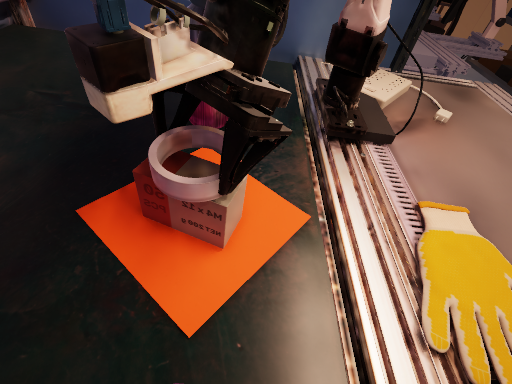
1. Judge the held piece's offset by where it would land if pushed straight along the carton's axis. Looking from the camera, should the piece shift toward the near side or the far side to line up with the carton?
Far side

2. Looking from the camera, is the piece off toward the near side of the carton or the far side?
Near side

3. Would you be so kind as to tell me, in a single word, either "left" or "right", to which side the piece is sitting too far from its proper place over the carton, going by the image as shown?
right

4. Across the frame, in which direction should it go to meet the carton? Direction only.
left

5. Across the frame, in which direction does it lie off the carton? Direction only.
right

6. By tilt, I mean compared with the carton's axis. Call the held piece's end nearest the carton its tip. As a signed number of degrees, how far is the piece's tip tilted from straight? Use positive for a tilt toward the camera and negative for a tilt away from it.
-2°

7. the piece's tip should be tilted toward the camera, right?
yes
